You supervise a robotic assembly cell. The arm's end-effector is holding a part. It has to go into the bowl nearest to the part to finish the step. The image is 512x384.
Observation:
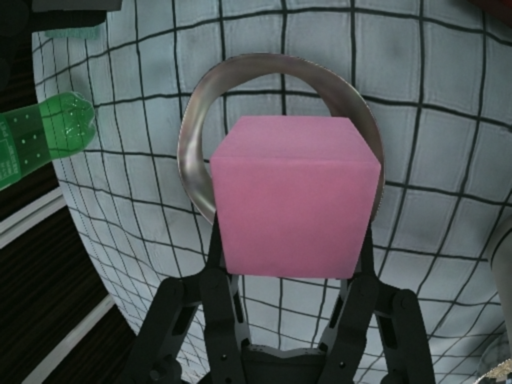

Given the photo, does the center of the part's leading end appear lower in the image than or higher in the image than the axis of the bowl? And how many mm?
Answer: Higher, 13.1 mm

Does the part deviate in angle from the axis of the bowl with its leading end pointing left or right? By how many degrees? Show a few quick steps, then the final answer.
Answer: Leading end at (294, 164)
50 mm back along its center line: (292, 229)
If it were straight, that would be at (258, 217)
The difference has a component of 34.5 px right
At about 2.97 px/mm, that's 34.5 / 2.97 = 11.6 mm
Its rear end leans asin(11.6 / 50) = 13° that way, so its leading end points left
Answer: Left, 13 degrees

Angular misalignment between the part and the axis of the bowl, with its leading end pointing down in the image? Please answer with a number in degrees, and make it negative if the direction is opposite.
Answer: -3

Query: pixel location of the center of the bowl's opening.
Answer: (266, 170)

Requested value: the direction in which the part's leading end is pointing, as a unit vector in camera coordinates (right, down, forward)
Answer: [0.14, -0.52, 0.84]

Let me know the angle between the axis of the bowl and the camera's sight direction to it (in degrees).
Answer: 30 degrees

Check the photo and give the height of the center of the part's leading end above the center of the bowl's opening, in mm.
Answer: 16.4 mm

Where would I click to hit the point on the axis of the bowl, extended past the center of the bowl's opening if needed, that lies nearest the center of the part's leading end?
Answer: (256, 181)

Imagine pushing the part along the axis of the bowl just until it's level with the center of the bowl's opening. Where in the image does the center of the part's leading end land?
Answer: (301, 154)

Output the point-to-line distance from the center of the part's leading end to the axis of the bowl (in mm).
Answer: 24.0 mm
